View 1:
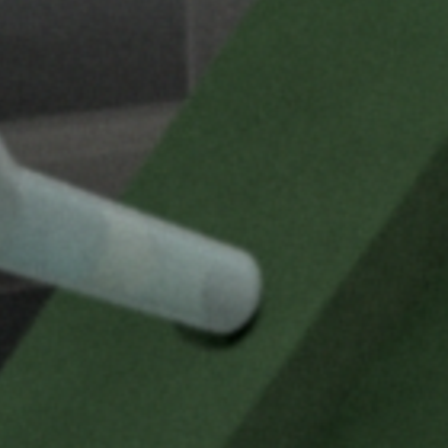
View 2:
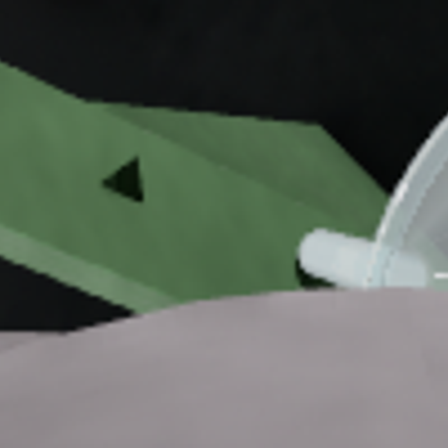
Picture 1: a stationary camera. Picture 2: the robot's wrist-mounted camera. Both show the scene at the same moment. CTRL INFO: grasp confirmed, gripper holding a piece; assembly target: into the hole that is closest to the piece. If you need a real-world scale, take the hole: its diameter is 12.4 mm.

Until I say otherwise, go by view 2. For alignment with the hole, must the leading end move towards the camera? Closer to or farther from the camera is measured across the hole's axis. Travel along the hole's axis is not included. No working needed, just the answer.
no
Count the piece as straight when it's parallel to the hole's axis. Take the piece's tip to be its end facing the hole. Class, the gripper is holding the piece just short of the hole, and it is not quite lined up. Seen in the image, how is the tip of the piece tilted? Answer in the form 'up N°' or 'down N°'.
up 14°
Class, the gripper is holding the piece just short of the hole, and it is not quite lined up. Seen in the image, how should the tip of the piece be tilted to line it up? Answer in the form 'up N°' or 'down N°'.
down 14°
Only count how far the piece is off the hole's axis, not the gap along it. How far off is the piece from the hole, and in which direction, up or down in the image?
3.3 mm up
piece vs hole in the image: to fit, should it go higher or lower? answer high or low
low
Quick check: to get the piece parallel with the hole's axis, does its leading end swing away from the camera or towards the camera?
towards
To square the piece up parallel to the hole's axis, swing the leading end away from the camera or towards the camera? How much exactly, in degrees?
7 degrees towards
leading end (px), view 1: [226, 291]
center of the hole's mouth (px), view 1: [213, 300]
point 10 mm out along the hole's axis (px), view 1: [175, 292]
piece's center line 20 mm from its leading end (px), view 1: [114, 253]
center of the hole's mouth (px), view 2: [319, 268]
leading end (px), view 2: [319, 252]
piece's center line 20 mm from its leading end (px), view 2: [359, 265]
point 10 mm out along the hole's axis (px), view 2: [341, 262]
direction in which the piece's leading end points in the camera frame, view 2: [-0.46, 0.08, 0.88]
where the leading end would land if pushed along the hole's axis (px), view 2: [312, 254]
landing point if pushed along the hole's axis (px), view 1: [238, 293]
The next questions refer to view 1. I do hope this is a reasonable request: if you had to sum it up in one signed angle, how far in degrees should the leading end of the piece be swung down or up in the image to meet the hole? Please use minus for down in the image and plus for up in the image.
+5°
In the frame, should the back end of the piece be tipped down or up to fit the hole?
down
